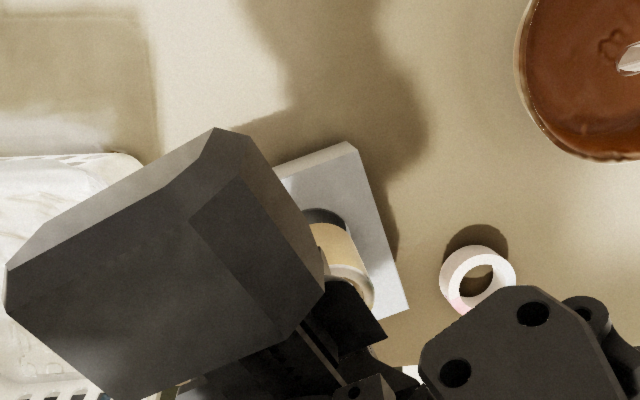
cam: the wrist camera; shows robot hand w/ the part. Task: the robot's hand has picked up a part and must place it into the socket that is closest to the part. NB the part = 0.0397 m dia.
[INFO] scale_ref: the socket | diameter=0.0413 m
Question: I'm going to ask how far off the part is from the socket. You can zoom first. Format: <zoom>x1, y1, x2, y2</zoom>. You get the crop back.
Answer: <zoom>240, 160, 380, 300</zoom>
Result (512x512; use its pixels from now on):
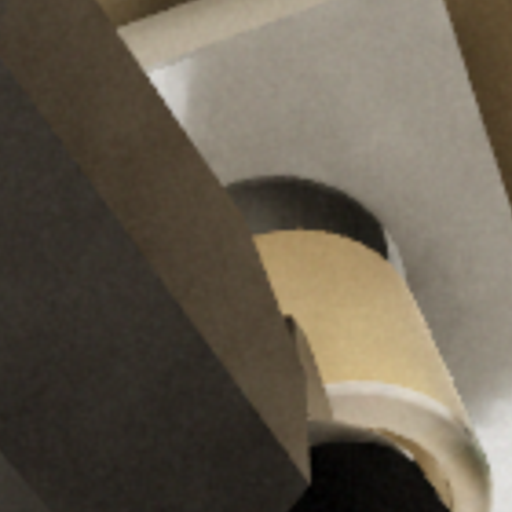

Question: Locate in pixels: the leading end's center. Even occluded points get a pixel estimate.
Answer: (287, 350)

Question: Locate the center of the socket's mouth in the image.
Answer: (273, 306)

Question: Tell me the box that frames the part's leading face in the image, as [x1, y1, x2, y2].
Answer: [151, 229, 419, 462]

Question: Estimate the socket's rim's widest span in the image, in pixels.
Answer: 272 px

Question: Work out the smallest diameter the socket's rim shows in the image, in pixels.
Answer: 253 px

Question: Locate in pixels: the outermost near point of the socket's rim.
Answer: (237, 181)

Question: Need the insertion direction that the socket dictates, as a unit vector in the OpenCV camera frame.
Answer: [-0.11, -0.25, 0.96]

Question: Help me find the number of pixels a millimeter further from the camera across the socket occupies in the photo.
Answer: 6.2

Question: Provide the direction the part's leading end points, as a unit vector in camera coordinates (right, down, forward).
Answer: [-0.17, -0.42, 0.89]

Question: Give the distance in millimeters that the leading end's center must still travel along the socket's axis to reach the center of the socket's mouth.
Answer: 11 mm

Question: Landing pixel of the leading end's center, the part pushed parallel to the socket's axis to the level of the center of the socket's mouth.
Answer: (279, 323)

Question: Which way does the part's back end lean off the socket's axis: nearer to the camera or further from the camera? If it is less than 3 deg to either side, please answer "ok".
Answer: further

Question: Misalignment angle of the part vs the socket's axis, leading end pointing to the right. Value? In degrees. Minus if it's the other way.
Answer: -1

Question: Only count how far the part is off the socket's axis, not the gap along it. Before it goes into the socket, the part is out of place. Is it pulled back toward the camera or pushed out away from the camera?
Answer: Pushed out

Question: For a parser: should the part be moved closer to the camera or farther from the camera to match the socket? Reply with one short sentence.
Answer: It should be moved closer to the camera.
